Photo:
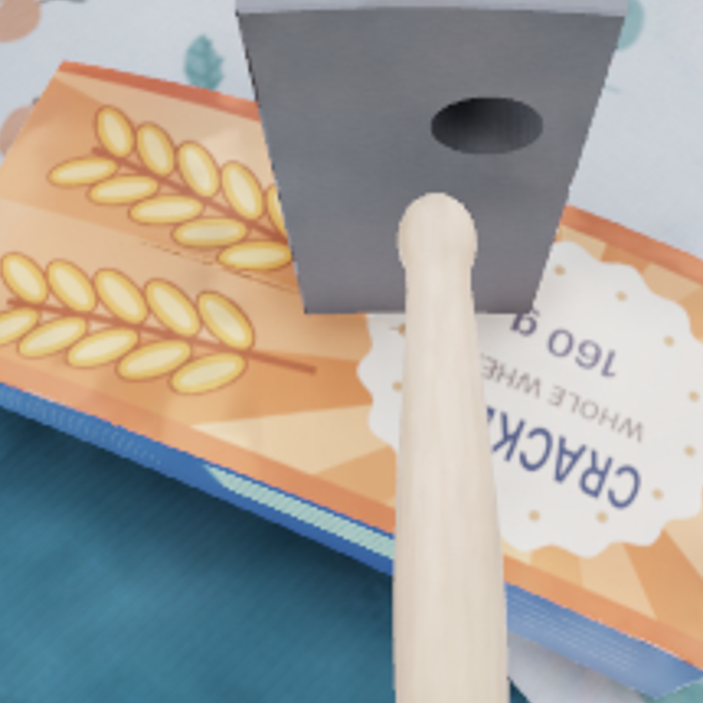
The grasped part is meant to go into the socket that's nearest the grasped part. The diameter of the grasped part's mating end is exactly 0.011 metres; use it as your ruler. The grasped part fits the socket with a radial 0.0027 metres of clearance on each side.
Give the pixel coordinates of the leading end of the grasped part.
[435, 195]
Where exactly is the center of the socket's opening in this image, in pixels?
[487, 127]
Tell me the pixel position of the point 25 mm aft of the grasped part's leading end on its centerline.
[441, 360]
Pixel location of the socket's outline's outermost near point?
[487, 96]
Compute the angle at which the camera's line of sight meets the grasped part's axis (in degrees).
70
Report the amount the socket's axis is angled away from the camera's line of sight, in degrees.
57
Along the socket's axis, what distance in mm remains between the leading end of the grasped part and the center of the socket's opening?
12.1 mm
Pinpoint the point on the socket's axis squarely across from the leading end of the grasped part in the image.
[490, 195]
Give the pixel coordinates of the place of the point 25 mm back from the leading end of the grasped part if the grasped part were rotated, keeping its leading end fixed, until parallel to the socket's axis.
[439, 352]
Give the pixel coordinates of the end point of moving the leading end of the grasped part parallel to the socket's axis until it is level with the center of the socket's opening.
[433, 127]
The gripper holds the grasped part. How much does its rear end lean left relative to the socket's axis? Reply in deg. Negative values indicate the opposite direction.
-1
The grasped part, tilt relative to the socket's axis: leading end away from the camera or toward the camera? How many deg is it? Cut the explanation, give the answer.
9° toward
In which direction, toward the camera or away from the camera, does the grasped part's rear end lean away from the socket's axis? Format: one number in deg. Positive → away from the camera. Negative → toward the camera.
9
